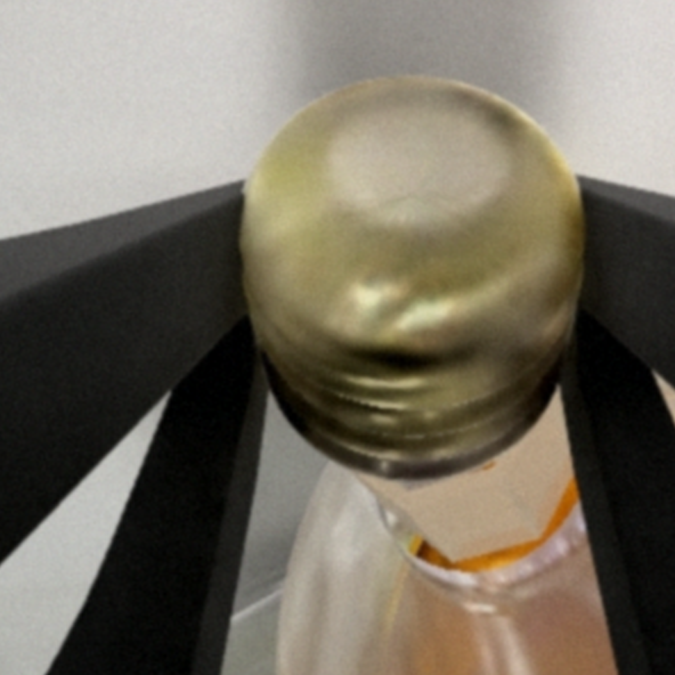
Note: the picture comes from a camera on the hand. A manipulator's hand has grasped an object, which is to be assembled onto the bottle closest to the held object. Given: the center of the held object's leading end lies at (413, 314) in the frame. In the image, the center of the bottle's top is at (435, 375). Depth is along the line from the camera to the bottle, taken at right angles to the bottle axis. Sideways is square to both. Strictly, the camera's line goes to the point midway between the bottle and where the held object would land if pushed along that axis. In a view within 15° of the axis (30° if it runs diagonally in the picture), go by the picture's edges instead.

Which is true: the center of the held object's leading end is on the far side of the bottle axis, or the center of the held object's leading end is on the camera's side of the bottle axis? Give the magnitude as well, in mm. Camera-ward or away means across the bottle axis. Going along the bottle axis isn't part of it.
far side, 1.8 mm
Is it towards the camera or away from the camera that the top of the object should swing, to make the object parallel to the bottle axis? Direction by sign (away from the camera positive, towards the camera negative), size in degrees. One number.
+11.7
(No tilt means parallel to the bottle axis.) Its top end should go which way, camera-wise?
Away from the camera.
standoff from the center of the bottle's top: 7.7 mm
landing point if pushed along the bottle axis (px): (438, 352)
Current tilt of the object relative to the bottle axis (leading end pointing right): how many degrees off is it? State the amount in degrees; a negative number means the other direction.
-16.3
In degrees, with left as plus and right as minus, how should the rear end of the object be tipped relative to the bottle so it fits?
+16.3°
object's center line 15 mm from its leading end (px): (417, 223)
